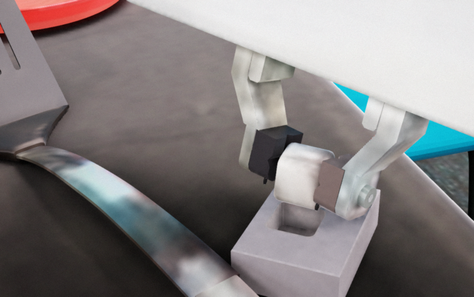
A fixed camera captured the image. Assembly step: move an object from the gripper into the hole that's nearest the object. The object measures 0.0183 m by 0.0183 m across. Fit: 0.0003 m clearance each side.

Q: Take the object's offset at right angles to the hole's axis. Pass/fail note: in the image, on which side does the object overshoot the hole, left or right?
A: Right

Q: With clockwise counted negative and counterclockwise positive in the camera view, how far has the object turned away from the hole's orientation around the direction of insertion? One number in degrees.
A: +4°

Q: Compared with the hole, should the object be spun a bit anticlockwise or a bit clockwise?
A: clockwise

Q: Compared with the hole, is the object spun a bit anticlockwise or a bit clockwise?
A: anticlockwise

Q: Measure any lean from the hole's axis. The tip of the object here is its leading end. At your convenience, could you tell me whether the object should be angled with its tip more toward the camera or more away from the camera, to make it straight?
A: Away

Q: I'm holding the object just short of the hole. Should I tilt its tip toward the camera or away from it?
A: Away from the camera.

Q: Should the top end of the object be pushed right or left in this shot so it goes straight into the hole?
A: Left.

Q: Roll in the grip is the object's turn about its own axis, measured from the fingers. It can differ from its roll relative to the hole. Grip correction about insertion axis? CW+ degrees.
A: +22°

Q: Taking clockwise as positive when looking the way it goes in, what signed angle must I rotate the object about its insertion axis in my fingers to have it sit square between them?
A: 22°

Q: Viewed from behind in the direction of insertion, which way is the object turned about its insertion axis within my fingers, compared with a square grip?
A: Anticlockwise

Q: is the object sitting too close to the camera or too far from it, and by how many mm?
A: too close to the camera, 1.4 mm
